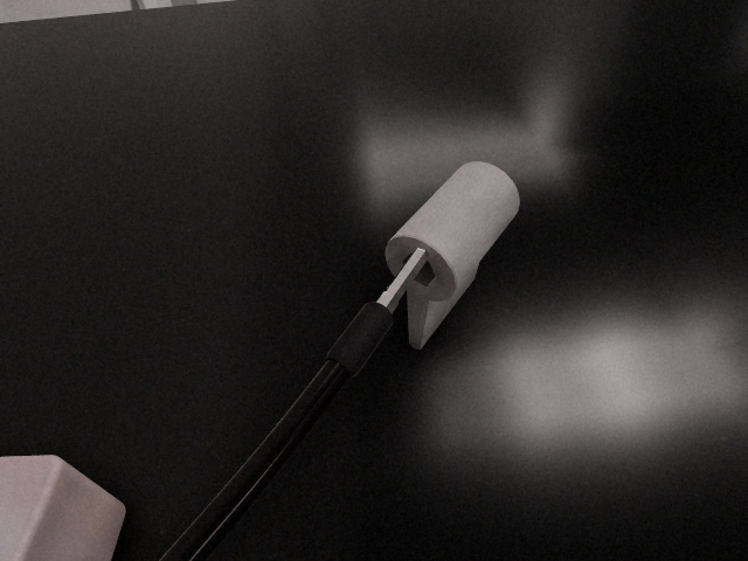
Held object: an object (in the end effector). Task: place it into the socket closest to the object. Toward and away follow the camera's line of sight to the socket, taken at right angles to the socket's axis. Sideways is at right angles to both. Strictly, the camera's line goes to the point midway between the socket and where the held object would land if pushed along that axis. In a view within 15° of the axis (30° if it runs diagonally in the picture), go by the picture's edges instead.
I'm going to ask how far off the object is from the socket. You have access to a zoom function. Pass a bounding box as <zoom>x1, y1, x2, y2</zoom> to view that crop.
<zoom>300, 200, 520, 420</zoom>
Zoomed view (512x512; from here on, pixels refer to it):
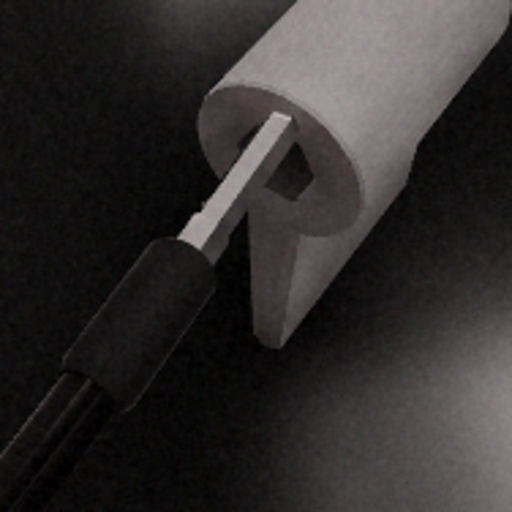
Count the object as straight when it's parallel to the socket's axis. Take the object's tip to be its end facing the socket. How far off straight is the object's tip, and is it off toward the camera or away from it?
3°, away from the camera
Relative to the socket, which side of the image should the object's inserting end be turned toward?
Right
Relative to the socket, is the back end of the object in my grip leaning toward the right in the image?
Yes
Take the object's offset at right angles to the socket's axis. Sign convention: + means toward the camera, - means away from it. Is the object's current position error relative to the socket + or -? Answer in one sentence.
The error is +.
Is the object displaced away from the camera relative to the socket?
No
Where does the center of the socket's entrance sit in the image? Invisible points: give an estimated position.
(276, 163)
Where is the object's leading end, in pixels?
(286, 120)
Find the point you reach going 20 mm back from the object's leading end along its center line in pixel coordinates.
(183, 258)
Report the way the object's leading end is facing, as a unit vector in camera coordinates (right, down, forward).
[0.52, -0.65, 0.55]
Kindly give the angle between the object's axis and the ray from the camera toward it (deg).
50°
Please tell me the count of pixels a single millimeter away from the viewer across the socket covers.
5.5
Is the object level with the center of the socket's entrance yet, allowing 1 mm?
Yes
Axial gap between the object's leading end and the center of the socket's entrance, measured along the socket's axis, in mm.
0.5 mm
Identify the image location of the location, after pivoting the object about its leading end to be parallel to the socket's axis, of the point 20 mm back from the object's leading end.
(169, 253)
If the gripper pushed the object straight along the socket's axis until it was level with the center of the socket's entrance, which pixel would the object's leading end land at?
(289, 118)
